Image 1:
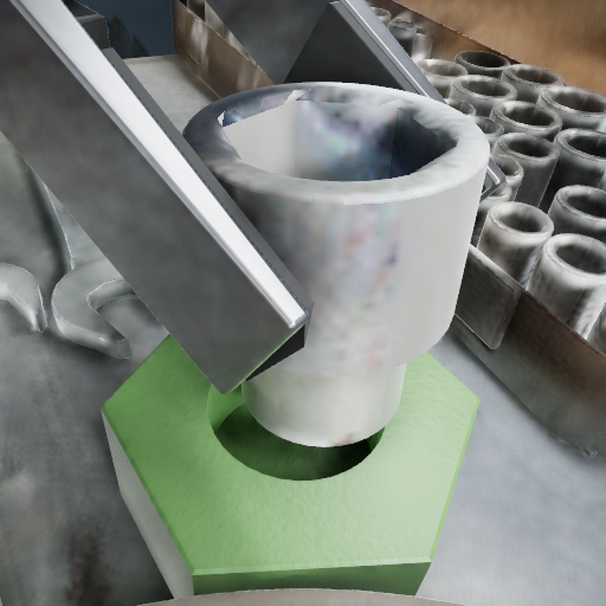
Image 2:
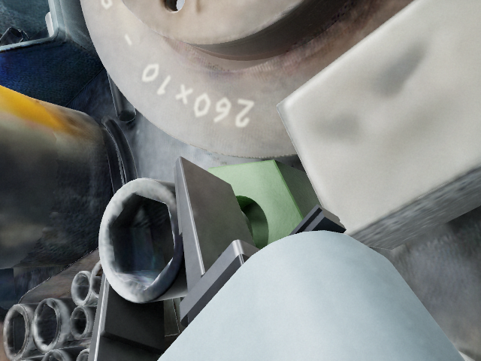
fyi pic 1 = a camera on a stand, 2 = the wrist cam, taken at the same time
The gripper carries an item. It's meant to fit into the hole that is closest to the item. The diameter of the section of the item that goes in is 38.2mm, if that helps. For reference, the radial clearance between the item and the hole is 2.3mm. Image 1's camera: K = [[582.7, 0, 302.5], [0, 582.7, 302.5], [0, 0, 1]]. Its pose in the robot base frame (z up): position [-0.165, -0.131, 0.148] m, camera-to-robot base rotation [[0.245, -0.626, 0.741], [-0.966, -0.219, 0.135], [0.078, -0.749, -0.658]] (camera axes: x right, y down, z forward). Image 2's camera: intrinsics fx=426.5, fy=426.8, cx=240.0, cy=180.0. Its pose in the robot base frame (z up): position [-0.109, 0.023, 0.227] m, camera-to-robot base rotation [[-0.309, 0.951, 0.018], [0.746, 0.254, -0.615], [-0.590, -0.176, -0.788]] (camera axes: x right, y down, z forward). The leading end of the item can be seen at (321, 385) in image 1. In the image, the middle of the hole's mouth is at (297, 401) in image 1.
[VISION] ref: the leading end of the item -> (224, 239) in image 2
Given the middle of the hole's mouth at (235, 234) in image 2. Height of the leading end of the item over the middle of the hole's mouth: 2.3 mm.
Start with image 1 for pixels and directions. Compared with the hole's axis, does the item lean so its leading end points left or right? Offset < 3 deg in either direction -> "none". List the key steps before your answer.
Leading end at (321, 385)
50 mm back along its center line: (331, 199)
If it were straight, that would be at (347, 209)
The difference has a component of 17.4 px left
At about 5.33 px/mm, that's 17.4 / 5.33 = 3.3 mm
Its rear end leans asin(3.3 / 50) = 4° that way, so its leading end points right
So: right
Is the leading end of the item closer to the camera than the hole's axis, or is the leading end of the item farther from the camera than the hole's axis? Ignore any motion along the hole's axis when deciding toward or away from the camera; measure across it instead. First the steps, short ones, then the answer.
Image 1: leading end at (321, 385), hole at (297, 401)
Image 2: leading end at (224, 239), hole at (235, 234)
Let g be the gap along the axis, d the offset away from image 1's camera, and s the offset to the right in image 1
s ≈ 5.1 mm
In image 1 it looks 4.3 mm out along the axis: 0.63 g + 0.77 d - 0.02 s = 4.3
In image 2 it looks 3.3 mm across the axis (down is positive): 1.0 d - 0.1 s = 3.3
Solving: g = 2.3 mm, d = 3.8 mm
So: farther
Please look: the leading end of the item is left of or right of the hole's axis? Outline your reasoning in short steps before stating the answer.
Leading end at (321, 385), hole at (297, 401)
Gap along the axis ≈ 2.3 mm
Pushed straight in, it lands at (320, 391)
Its miss has a component of 21.0 px right
Scale that way ≈ 4.13 px/mm
Offset = 21.0 / 4.13 = 5.1 mm
So: right
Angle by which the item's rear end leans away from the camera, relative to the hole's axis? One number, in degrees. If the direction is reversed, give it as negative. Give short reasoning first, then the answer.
Leading end at (321, 385)
50 mm back along its center line: (331, 199)
If it were straight, that would be at (347, 209)
The difference has a component of 8.2 px farther from the camera
At about 2.8 px/mm, that's 8.2 / 2.8 = 2.9 mm
Its rear end leans asin(2.9 / 50) = 3° that way, so its leading end points closer to the camera
So: 3
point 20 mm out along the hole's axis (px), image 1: (304, 342)
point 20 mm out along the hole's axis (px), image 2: (212, 231)
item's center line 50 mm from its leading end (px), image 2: (161, 239)
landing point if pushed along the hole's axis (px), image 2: (227, 239)
